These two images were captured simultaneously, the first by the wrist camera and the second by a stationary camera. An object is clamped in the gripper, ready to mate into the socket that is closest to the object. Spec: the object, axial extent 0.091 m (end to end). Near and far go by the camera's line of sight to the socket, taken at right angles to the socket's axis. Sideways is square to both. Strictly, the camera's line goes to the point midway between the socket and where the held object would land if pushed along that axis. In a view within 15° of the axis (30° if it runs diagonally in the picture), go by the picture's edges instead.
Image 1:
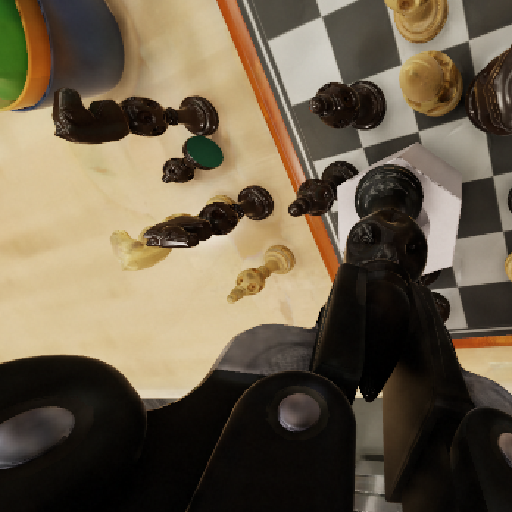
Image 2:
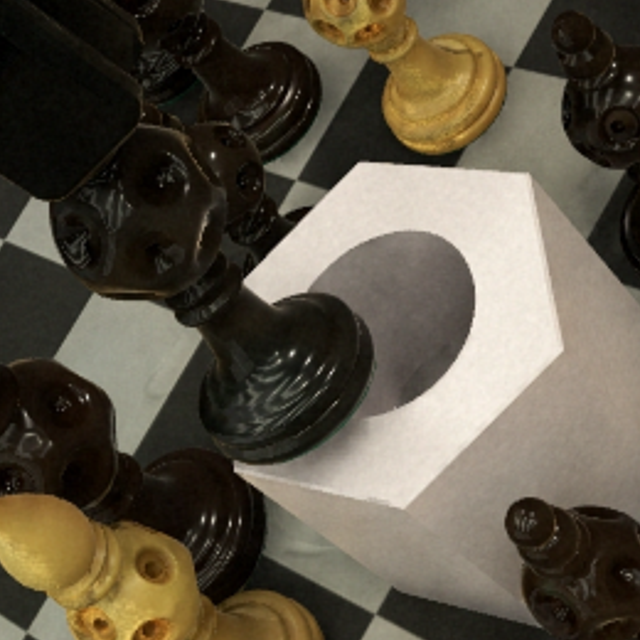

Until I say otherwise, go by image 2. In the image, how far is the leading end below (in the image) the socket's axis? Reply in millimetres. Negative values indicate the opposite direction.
17.7

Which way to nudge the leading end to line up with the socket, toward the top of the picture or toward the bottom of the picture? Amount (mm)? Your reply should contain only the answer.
Up, 17.7 mm

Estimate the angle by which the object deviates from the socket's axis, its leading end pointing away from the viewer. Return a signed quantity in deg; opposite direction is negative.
-11

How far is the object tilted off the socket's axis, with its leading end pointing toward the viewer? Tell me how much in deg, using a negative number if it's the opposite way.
11

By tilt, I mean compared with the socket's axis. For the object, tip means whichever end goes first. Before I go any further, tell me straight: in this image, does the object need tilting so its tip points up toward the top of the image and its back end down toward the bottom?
Yes

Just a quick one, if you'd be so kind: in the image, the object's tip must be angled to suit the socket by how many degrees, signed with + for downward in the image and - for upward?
-6°
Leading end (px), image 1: (389, 196)
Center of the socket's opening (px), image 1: (395, 227)
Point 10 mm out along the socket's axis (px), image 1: (390, 235)
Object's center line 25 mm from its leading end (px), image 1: (387, 221)
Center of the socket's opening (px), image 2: (378, 322)
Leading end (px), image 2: (296, 391)
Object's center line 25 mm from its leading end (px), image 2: (212, 298)
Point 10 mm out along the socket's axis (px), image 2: (349, 295)
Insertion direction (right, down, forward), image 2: [0.54, 0.45, 0.71]
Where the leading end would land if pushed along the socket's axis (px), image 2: (311, 403)
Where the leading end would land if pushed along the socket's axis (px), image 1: (392, 193)

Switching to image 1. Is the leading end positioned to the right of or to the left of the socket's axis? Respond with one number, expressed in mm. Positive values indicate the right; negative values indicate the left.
-1.3
